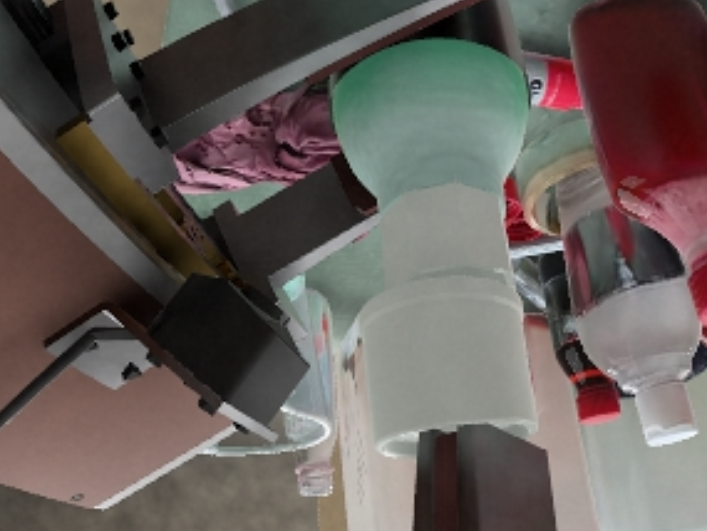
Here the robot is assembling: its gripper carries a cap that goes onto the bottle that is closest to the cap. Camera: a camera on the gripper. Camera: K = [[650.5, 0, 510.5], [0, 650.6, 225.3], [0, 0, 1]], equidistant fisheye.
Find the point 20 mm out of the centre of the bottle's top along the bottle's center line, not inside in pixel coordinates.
(465, 393)

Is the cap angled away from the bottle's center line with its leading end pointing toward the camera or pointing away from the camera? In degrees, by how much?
0°

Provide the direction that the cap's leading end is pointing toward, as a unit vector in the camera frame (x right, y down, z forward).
[-0.16, -0.85, 0.50]

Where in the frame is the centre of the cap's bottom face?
(439, 308)

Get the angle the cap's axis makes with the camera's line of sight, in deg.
66

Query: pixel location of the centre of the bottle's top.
(452, 293)
